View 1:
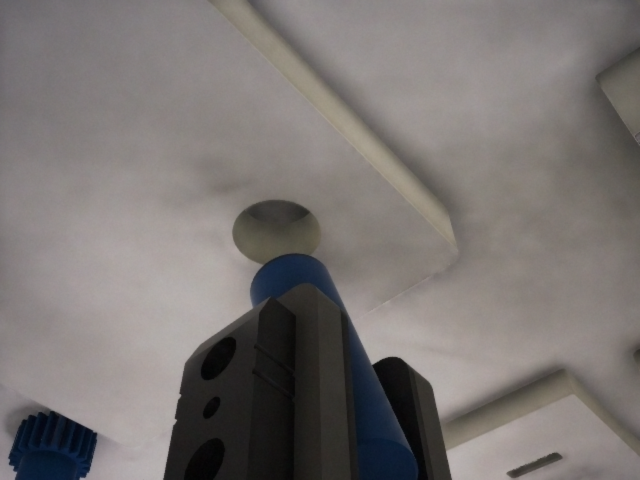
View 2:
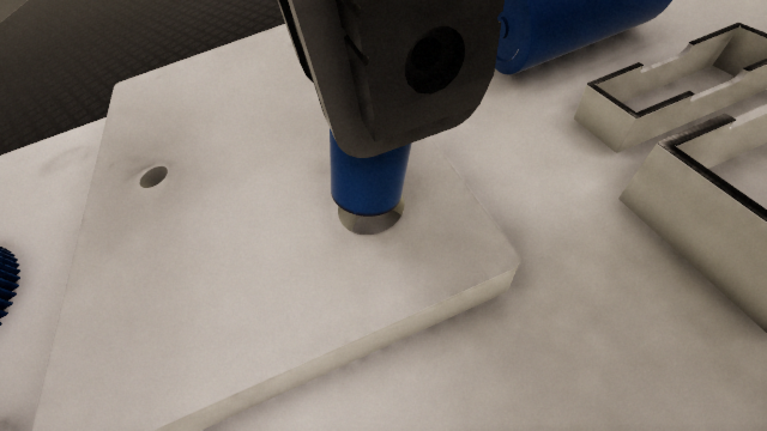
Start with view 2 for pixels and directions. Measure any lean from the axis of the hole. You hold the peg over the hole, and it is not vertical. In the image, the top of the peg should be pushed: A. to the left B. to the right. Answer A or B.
A
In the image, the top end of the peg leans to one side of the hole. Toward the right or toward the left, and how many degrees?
Toward the right, 17°
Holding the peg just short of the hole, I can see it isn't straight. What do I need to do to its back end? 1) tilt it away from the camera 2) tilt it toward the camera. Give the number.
2
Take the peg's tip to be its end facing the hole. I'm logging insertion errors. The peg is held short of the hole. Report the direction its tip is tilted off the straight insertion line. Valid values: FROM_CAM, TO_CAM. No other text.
TO_CAM
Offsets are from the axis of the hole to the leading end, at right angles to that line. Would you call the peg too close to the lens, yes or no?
Yes
